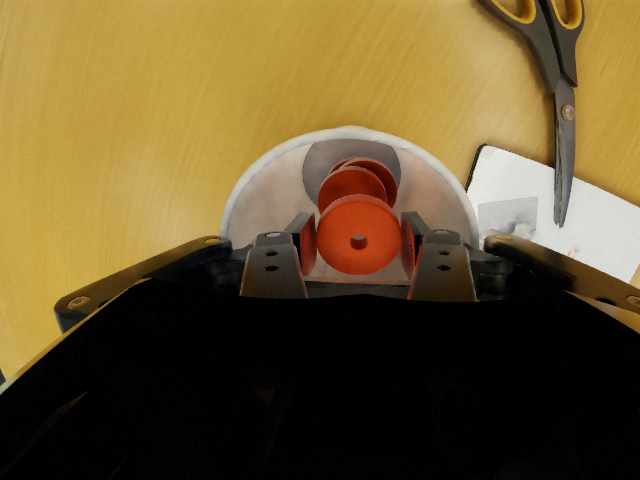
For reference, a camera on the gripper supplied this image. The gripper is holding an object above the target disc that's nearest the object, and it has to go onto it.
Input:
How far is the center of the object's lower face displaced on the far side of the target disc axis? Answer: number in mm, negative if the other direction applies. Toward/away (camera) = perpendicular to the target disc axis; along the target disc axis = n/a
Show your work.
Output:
Leading end at [358, 231], target disc at [352, 204]
Gap along the axis ≈ 27.7 mm
Pushed straight on, it lands at [358, 207]
Its miss has a component of 3.2 px to the far side
Scale that way ≈ 1.75 px/mm
Offset = 3.2 / 1.75 = 1.8 mm
Answer: 1.8

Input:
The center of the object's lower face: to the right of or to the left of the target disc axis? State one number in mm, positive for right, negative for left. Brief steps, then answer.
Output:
Leading end at [358, 231], target disc at [352, 204]
Gap along the axis ≈ 27.7 mm
Pushed straight on, it lands at [358, 207]
Its miss has a component of 5.9 px right
Scale that way ≈ 1.89 px/mm
Offset = 5.9 / 1.89 = 3.1 mm
Answer: 3.1

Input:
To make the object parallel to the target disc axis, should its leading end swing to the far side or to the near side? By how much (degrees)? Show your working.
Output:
Leading end at [358, 231]
10 mm back along its center line: [358, 242]
If it were straight, that would be at [358, 241]
The difference has a component of 1.1 px to the far side
At about 2.06 px/mm, that's 1.1 / 2.06 = 0.5 mm
Its tail end leans asin(0.5 / 10) = 3° that way, so its leading end points to the near side
Answer: Far side, 3°

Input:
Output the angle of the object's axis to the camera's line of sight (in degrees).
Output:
30°

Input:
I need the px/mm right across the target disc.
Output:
1.9

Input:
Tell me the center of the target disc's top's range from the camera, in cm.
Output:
17.5 cm

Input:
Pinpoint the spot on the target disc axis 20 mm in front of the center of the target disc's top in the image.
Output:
[352, 220]

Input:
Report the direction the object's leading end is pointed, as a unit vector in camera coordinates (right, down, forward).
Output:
[0.09, -0.52, 0.85]
